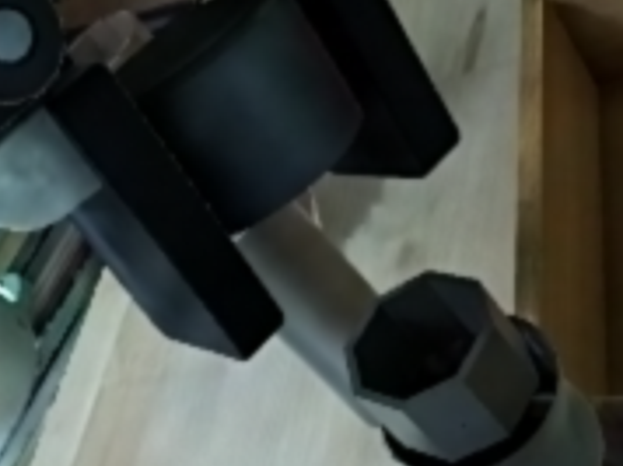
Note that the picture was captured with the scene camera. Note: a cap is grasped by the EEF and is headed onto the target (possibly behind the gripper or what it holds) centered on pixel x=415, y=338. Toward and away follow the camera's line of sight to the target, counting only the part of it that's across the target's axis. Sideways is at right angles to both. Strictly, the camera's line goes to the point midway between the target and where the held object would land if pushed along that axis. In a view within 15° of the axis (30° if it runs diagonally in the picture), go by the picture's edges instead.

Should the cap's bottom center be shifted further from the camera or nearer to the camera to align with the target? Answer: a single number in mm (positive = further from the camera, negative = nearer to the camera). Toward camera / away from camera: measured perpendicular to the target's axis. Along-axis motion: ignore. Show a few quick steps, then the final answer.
Bottom at x=264, y=172, target at x=415, y=338
Gap along the axis ≈ 31.6 mm
Pushed straight on, it lands at x=393, y=315
Its miss has a component of 31.1 px further from the camera
Scale that way ≈ 5.24 px/mm
Offset = 31.1 / 5.24 = 5.9 mm
=> -5.9

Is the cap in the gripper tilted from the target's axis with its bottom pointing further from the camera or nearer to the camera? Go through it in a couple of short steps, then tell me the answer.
If it were straight, the cap would be seen about 56° from end-on
It's seen about 71° from end-on
Its upper end leans 71 - 56 = 15° further from the camera, so its bottom points nearer to the camera
=> Nearer

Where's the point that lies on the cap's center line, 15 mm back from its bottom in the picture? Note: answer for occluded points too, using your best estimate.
x=193, y=69

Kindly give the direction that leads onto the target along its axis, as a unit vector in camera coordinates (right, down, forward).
[0.61, 0.53, 0.59]

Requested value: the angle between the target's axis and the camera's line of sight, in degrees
45°

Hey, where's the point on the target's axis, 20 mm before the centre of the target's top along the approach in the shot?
x=337, y=250

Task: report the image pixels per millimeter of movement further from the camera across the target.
5.4

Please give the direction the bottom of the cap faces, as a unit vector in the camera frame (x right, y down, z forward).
[0.58, 0.72, 0.39]
